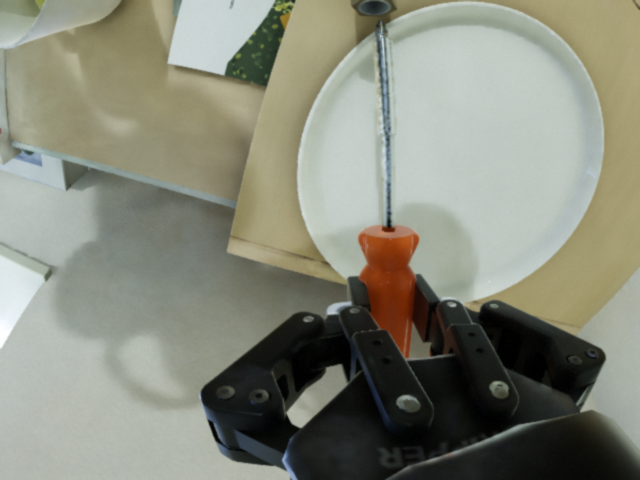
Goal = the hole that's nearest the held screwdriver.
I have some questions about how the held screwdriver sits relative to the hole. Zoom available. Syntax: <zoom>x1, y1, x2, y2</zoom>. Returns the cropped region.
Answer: <zoom>340, 0, 450, 110</zoom>
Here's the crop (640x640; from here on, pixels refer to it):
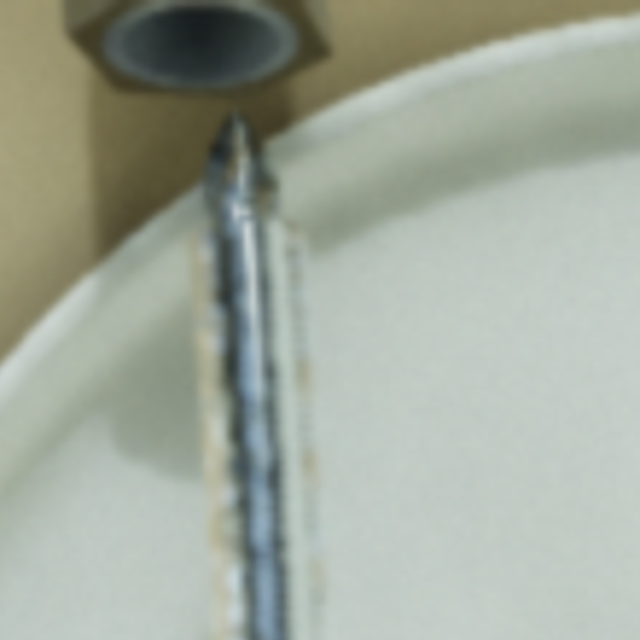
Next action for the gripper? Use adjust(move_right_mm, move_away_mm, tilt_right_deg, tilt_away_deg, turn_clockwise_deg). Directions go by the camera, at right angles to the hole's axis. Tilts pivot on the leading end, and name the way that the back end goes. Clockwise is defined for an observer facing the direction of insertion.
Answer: adjust(-2.3, -2.9, 0, -6, 0)
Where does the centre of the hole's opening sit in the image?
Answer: [200, 43]
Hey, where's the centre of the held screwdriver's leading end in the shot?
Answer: [235, 114]
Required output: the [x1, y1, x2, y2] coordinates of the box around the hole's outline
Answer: [120, 4, 280, 80]
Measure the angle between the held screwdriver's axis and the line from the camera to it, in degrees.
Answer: 67°
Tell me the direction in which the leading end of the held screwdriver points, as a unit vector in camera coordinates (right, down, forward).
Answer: [-0.05, -0.95, -0.30]
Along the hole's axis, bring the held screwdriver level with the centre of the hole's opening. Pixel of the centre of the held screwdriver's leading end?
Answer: [230, 59]
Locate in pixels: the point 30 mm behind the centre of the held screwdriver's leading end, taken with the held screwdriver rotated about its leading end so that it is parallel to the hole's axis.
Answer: [258, 439]
